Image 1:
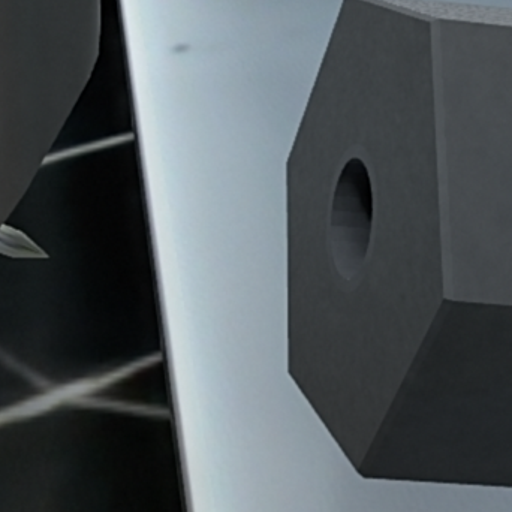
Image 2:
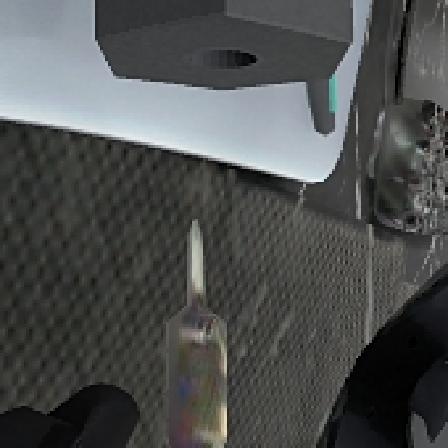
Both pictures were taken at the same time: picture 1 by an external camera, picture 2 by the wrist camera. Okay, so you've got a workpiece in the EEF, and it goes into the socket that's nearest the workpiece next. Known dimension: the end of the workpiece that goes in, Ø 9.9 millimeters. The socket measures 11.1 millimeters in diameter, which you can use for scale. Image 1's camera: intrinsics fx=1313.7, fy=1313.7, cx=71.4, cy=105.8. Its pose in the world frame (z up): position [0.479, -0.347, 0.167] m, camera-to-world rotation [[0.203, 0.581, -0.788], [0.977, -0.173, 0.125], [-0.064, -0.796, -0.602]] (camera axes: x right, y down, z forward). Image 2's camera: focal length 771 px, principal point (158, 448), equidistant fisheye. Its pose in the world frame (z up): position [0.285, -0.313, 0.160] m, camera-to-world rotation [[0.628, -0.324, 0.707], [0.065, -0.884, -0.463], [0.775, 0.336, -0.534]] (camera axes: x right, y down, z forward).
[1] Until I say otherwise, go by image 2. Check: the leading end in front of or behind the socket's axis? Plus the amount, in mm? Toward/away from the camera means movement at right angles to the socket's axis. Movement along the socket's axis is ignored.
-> 4.8 mm behind

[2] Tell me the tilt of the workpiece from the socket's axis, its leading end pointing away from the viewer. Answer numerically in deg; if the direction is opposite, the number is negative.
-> 17

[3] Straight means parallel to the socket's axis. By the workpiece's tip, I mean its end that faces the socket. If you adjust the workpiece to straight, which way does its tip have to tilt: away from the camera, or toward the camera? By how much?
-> Toward the camera, 17 degrees
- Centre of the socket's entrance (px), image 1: (350, 218)
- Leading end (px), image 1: (49, 257)
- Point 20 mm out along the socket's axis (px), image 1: (135, 199)
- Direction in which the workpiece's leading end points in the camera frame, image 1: [0.93, 0.36, 0.03]
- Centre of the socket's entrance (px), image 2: (223, 59)
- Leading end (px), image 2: (195, 217)
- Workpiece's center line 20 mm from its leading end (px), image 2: (196, 330)
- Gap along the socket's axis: 26.9 mm
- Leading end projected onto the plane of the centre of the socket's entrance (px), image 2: (194, 66)
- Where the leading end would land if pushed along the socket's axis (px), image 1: (333, 280)
